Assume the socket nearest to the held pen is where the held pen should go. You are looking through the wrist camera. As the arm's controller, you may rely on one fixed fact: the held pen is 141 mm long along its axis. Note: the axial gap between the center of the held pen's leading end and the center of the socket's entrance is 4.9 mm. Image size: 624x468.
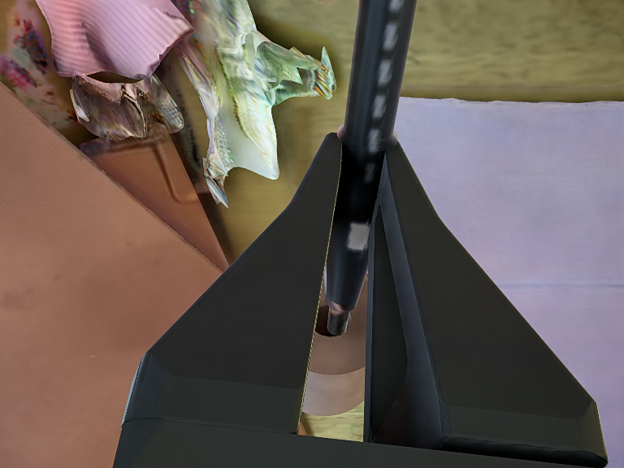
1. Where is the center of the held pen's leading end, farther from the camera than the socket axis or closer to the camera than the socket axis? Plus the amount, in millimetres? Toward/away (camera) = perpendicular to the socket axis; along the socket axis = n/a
Closer, 6.1 mm

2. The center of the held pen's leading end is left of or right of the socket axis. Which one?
Right

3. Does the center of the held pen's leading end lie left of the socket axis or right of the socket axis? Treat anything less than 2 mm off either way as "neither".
Right

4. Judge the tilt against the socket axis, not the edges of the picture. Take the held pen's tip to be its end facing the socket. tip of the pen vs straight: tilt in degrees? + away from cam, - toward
-10°

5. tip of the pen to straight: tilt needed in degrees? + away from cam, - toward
+10°

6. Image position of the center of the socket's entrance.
(329, 317)

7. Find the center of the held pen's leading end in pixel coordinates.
(336, 328)

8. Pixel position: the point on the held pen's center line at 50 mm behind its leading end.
(358, 186)

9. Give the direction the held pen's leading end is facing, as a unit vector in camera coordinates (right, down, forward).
[-0.07, 0.76, 0.65]

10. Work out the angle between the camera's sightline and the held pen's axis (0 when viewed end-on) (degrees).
41°

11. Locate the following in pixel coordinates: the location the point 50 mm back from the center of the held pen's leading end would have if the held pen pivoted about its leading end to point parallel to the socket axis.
(357, 213)
